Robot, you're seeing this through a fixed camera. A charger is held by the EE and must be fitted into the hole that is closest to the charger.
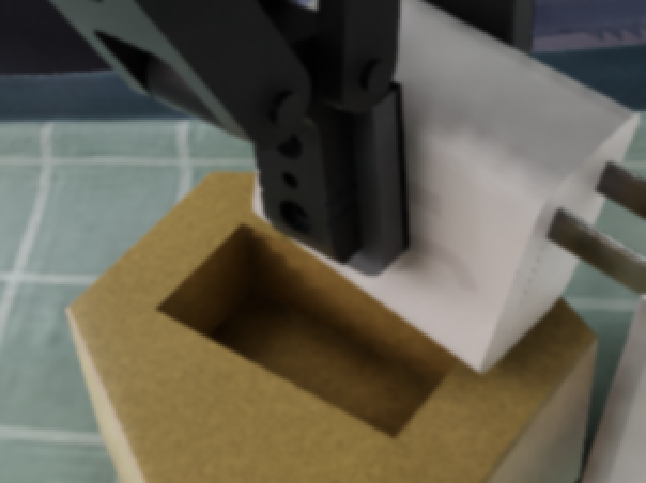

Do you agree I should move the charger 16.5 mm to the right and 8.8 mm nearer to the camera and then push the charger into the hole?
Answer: Not yet. That move goes the wrong way. Swing the charger's top 9° to the left and 7° further from the camera, pivoting on its lower end. Roll it 5° anticlockwise, as seen from its top. Move the charger 16.5 mm to the left and 8.8 mm nearer to the camera. Then guide it straight in.
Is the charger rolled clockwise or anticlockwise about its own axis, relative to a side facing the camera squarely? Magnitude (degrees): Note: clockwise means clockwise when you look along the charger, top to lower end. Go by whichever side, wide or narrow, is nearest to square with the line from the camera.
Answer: 26° clockwise
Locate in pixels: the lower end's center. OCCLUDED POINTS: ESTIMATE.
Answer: (400, 258)
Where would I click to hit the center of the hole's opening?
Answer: (310, 319)
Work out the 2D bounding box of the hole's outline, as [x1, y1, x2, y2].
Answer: [155, 222, 482, 439]
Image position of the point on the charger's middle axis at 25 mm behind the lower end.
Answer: (422, 171)
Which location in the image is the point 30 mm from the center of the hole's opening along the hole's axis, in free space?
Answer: (299, 204)
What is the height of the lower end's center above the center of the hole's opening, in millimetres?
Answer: 6.5
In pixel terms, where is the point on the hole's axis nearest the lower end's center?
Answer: (308, 296)
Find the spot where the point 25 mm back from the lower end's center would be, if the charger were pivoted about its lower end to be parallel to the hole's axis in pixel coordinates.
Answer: (397, 158)
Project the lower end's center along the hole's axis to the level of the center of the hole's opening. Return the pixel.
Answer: (400, 282)
